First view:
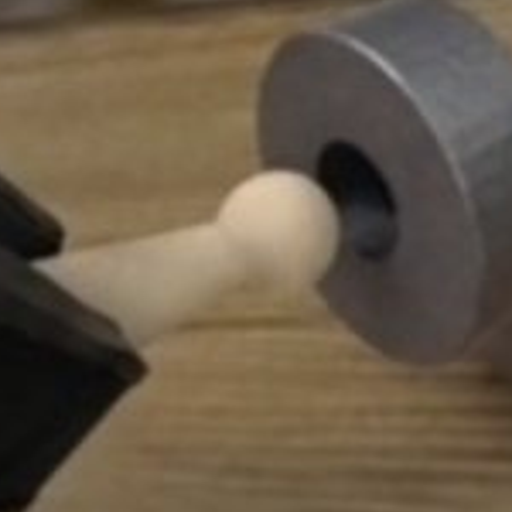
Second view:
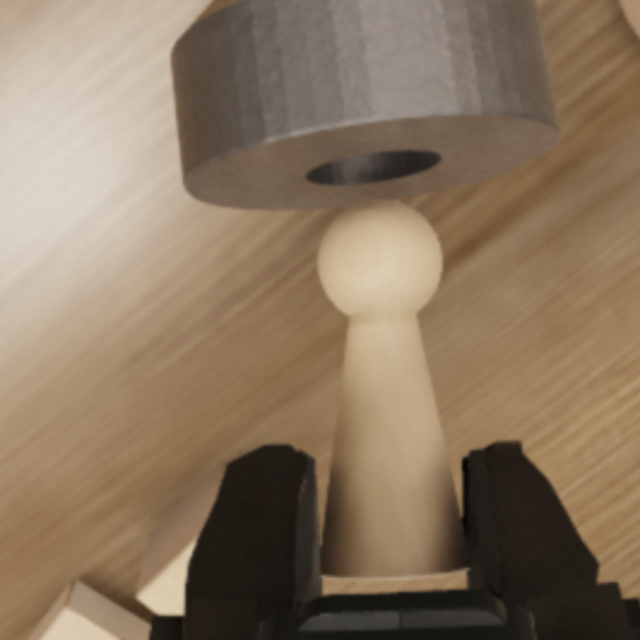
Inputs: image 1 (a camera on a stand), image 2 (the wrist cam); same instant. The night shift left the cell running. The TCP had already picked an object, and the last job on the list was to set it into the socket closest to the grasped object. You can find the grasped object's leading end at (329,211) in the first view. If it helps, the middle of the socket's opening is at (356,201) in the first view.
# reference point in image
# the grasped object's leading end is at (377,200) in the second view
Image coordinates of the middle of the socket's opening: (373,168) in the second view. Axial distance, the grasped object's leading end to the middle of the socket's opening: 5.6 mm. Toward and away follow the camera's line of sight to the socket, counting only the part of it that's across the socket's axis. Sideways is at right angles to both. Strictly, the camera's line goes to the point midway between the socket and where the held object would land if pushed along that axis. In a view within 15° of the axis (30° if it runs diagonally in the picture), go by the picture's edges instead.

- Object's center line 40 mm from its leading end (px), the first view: (99,309)
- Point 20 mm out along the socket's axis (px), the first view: (259,251)
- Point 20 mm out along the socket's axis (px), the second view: (390,287)
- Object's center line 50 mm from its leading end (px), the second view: (391,507)
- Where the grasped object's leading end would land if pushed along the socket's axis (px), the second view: (372,168)
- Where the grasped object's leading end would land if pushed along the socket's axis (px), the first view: (355,197)
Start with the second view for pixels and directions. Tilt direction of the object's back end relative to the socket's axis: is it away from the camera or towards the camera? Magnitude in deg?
Towards, 1°
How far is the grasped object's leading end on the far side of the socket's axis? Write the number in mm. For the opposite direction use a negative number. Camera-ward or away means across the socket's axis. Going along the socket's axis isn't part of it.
-0.6
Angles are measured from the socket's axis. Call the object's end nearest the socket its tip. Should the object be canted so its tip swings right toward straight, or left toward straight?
Left
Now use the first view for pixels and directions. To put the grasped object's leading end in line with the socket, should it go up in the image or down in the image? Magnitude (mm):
Down, 0.6 mm
